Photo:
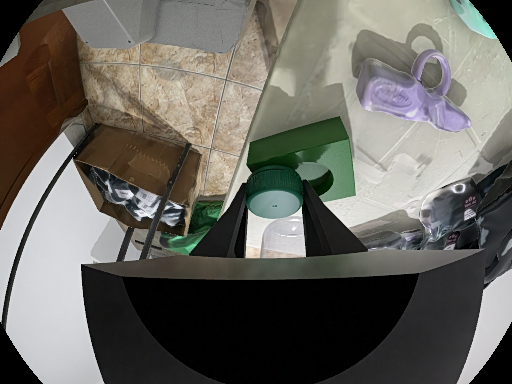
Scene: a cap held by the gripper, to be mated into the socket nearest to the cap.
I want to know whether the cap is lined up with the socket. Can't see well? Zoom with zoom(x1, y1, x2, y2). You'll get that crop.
zoom(140, 60, 350, 270)
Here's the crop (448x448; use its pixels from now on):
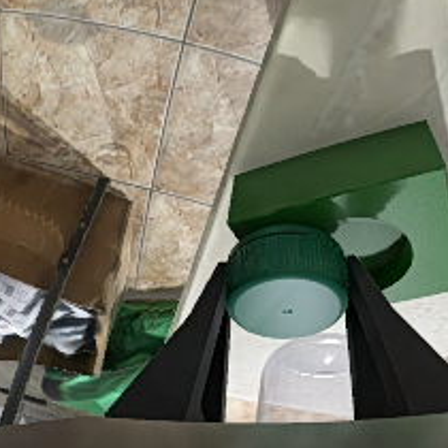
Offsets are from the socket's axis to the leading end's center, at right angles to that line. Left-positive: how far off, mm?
23.9 mm
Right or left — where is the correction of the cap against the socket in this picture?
Right
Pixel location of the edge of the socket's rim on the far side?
(349, 297)
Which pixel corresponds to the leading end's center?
(286, 267)
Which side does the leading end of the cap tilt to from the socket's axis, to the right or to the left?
Left
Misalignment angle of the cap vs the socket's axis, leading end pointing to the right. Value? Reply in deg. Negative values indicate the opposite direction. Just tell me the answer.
-4
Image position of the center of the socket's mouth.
(352, 262)
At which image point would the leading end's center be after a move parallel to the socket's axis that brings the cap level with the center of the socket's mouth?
(286, 261)
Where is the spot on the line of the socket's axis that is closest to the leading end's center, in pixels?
(352, 267)
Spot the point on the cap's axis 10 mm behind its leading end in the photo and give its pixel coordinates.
(287, 289)
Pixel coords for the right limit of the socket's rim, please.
(412, 260)
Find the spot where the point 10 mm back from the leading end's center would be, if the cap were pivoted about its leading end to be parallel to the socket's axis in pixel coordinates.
(285, 289)
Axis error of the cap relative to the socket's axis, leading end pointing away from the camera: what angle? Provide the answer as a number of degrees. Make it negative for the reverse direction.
0
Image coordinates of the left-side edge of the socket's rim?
(290, 264)
